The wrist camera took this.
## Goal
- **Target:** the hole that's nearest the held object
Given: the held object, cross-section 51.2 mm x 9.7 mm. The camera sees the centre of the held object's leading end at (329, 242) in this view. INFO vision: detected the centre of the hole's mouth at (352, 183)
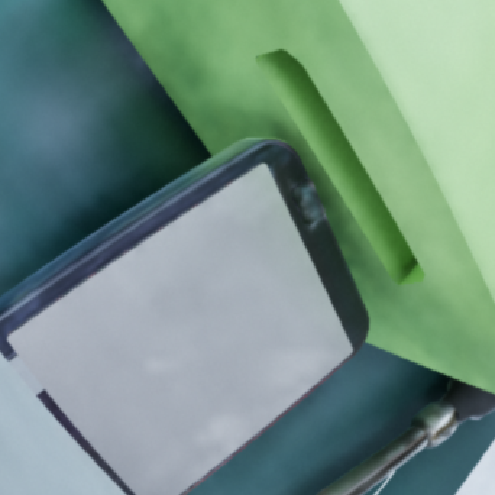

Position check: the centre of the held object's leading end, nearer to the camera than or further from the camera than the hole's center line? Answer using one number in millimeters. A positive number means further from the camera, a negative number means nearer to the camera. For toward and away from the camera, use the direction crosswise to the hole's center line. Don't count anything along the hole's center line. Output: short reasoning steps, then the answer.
Leading end at (329, 242), hole at (352, 183)
Gap along the axis ≈ 4.5 mm
Pushed straight in, it lands at (343, 226)
Its miss has a component of 37.0 px further from the camera
Scale that way ≈ 2.36 px/mm
Offset = 37.0 / 2.36 = 15.7 mm
Answer: 15.7
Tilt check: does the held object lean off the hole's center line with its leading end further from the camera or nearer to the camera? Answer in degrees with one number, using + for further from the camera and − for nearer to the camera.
4
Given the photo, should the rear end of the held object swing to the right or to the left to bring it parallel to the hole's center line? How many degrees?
right, 8 deg
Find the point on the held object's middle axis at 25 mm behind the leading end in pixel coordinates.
(227, 319)
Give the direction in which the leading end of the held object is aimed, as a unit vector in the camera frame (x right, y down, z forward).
[0.74, -0.54, 0.39]
